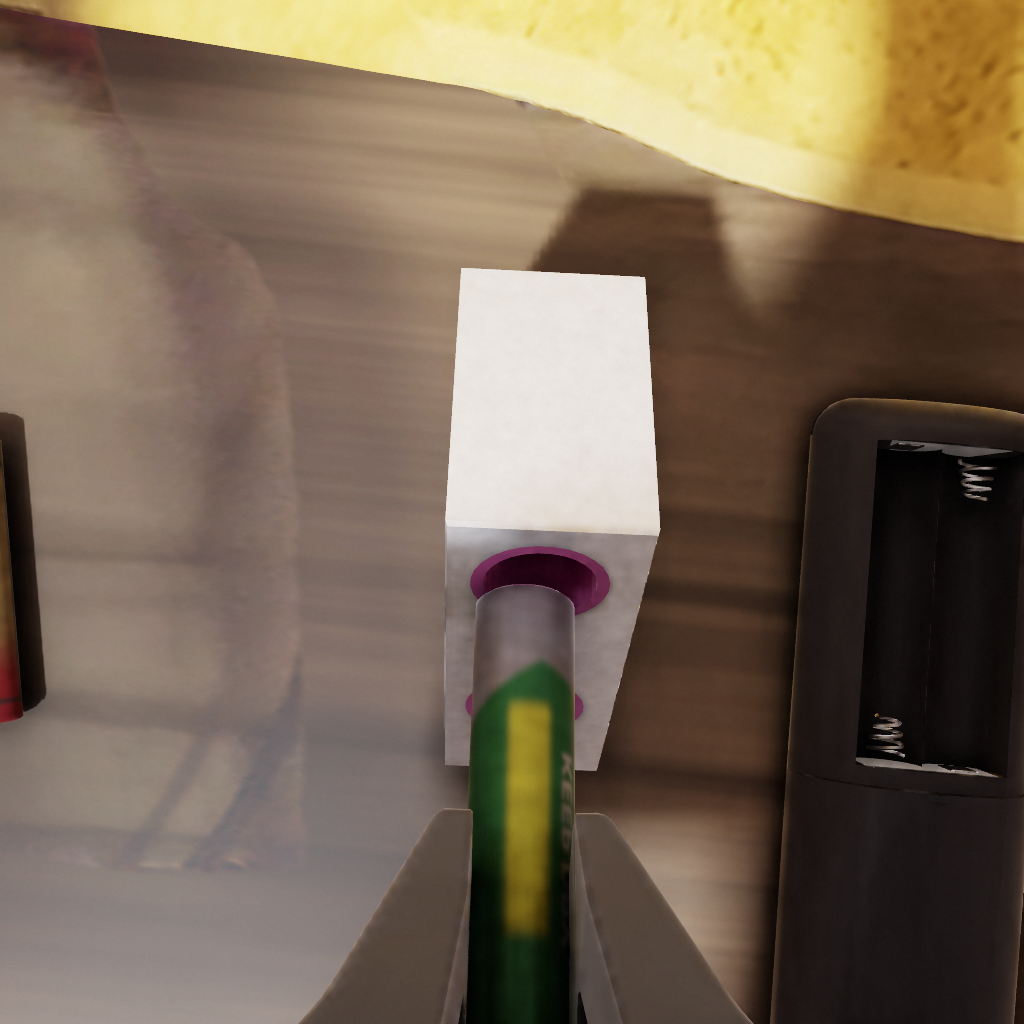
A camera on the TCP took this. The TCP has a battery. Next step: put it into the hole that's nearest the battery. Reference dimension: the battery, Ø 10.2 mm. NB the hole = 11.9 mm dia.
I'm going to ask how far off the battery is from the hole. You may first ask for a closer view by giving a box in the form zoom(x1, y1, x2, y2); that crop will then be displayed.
zoom(340, 464, 900, 1024)
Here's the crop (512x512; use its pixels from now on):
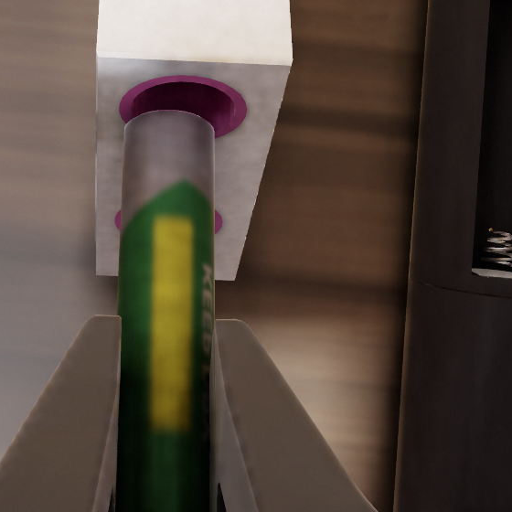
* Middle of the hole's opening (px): [182, 110]
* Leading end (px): [169, 126]
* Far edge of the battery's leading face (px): [169, 145]
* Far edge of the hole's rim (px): [182, 137]
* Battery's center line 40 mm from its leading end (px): [161, 501]
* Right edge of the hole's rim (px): [235, 111]
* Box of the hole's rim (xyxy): [130, 81, 235, 137]
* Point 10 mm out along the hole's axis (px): [182, 189]
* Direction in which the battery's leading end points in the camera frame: [0.02, -0.87, 0.50]
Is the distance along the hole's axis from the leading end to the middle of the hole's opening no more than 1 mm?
Yes
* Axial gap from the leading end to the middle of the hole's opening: 0.0008 m
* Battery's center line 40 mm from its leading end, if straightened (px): [163, 493]
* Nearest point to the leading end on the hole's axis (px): [182, 116]
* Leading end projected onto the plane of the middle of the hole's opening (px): [169, 120]
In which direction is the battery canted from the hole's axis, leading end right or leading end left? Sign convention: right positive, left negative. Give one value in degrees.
0.2
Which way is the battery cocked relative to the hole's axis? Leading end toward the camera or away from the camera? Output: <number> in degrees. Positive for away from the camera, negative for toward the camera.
-5.2
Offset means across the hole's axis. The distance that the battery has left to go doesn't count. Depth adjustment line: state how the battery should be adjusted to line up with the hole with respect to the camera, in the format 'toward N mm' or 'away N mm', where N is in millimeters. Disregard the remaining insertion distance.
toward 2.3 mm
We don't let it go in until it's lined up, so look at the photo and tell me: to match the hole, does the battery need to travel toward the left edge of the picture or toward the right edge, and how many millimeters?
Toward the right edge, 1.5 mm
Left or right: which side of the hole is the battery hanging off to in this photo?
left
